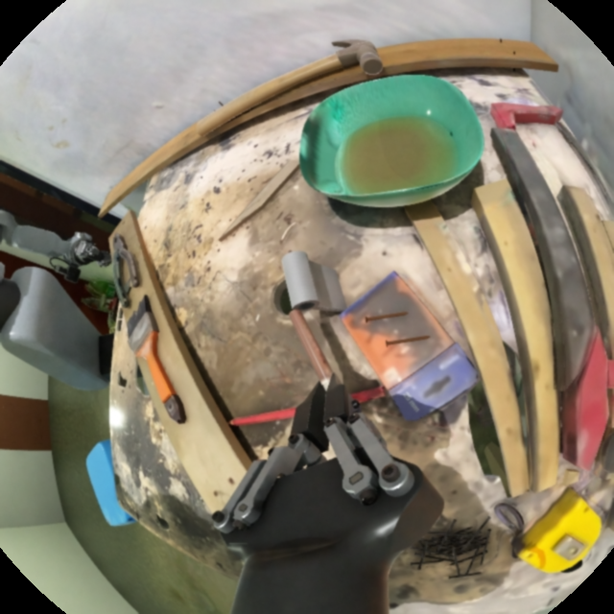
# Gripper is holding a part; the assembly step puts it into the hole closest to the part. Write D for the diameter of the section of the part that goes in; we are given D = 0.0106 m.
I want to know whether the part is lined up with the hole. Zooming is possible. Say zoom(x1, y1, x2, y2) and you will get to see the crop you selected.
zoom(240, 270, 340, 370)
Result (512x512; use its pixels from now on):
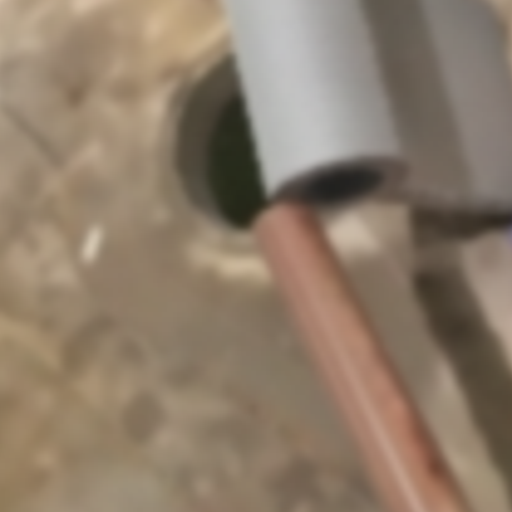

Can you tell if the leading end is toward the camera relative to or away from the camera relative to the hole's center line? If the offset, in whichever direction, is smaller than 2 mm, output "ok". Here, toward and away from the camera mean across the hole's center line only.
ok

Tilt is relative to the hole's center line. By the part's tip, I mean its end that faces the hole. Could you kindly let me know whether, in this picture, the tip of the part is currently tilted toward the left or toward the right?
The tip is tilted toward the left.

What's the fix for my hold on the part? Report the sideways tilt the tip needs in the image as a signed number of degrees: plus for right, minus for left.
12.9°

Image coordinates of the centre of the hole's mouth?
(340, 186)

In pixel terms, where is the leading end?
(278, 214)

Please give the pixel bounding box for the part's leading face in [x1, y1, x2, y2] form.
[248, 196, 308, 231]

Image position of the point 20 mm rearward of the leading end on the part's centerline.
(338, 331)

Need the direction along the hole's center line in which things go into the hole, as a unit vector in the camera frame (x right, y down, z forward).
[-0.22, -0.91, 0.34]

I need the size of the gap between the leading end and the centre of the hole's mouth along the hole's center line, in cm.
0.2

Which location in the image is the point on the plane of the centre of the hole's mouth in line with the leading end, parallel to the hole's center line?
(275, 201)

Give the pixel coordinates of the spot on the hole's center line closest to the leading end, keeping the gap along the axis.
(344, 198)

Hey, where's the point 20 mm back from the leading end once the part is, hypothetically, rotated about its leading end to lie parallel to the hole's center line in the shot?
(308, 342)
